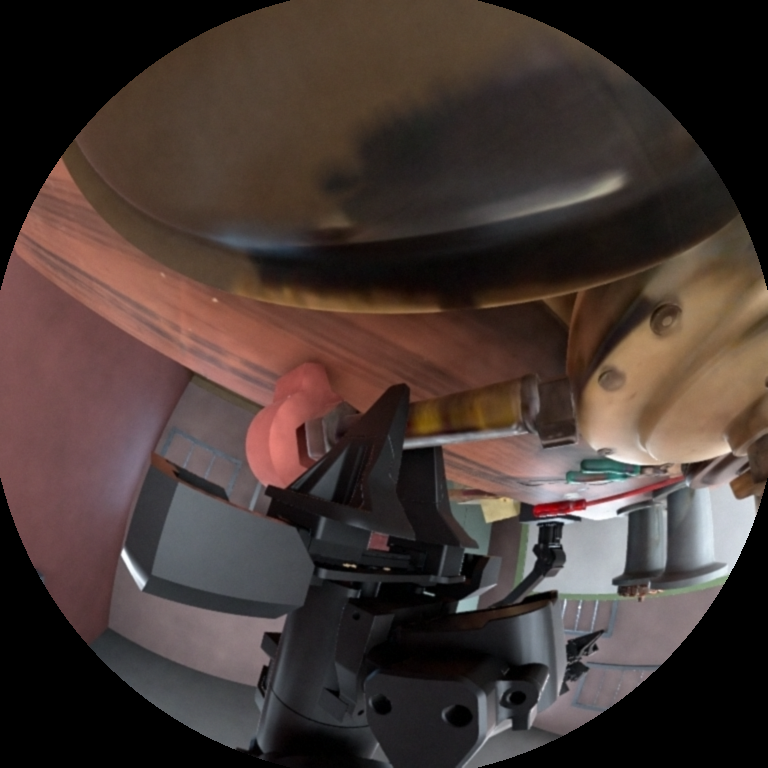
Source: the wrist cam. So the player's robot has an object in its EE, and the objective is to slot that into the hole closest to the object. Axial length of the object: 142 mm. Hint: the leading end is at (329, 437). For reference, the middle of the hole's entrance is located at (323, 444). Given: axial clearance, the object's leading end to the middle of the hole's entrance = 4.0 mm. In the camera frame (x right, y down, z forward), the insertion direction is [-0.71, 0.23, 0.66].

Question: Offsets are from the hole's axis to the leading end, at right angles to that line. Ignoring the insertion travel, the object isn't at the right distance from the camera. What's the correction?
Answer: Bring it closer to the camera.
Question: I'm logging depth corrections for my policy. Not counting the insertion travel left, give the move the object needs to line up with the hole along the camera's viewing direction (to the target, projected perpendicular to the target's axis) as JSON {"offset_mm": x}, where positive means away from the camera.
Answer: {"offset_mm": -3}
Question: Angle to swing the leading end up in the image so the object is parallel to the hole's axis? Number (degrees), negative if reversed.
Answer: -1
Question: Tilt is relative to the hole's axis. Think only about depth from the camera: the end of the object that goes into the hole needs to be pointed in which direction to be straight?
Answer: Away from the camera
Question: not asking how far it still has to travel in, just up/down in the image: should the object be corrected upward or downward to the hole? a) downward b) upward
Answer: a
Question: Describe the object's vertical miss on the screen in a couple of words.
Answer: Too far up
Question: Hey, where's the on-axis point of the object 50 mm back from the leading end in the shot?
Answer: (388, 429)
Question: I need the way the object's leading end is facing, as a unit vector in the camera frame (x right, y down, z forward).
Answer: [-0.76, 0.22, 0.61]
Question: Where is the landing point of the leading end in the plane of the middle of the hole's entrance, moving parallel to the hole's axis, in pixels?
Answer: (325, 437)
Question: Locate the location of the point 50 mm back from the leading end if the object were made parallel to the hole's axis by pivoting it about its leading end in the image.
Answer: (383, 428)
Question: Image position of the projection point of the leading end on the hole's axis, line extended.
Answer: (326, 444)
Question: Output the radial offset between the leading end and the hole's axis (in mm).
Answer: 5 mm
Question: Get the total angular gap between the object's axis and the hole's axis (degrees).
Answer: 4 deg
